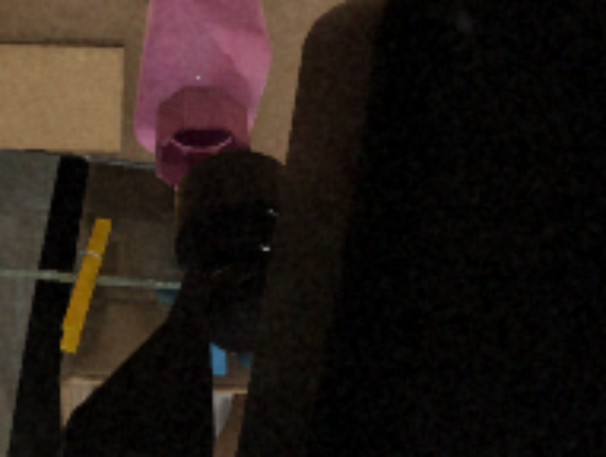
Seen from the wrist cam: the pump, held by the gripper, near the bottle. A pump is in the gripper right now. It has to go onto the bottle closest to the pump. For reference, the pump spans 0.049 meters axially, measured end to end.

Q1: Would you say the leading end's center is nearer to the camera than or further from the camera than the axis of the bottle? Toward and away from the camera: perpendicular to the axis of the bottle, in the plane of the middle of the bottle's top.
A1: further
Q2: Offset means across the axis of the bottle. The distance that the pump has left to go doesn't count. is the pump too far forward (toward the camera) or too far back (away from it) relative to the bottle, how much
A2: too far back, 3.2 mm
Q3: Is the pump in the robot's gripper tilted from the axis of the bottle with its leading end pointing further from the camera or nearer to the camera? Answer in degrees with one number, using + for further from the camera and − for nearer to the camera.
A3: +7
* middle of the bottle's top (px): (202, 162)
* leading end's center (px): (237, 201)
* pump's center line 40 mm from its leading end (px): (247, 301)
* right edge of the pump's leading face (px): (299, 196)
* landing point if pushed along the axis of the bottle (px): (234, 168)
